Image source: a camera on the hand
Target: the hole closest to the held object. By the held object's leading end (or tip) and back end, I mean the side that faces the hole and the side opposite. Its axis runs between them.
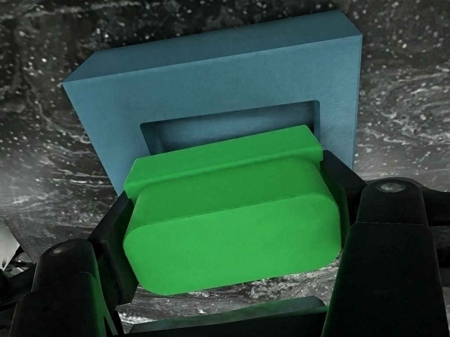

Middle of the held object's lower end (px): [227, 178]
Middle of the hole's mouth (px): [233, 151]
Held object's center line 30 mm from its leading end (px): [232, 229]
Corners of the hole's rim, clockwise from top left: [138, 123], [319, 99], [320, 176], [164, 192]
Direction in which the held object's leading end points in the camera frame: [-0.03, -0.48, 0.87]
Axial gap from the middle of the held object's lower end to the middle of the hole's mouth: 11 mm
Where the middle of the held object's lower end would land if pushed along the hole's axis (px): [229, 161]
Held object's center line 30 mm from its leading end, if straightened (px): [222, 240]
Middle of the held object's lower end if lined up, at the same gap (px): [232, 168]
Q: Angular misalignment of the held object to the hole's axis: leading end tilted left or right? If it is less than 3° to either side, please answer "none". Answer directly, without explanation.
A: Left
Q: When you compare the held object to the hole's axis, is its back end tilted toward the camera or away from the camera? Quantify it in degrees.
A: Toward, 9°
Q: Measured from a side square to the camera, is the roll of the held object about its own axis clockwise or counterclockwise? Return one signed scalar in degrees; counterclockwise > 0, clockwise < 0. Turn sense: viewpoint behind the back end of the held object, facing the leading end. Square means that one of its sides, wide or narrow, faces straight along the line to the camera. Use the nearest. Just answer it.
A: +7
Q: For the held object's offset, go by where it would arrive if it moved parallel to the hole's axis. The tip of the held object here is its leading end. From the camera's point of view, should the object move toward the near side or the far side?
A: Toward the near side.
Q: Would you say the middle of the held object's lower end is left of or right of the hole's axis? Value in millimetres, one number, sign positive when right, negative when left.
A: -1
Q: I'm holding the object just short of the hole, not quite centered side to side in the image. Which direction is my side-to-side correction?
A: Rightward.
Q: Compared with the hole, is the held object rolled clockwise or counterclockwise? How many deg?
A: Counterclockwise, 1°
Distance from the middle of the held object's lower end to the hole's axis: 5 mm
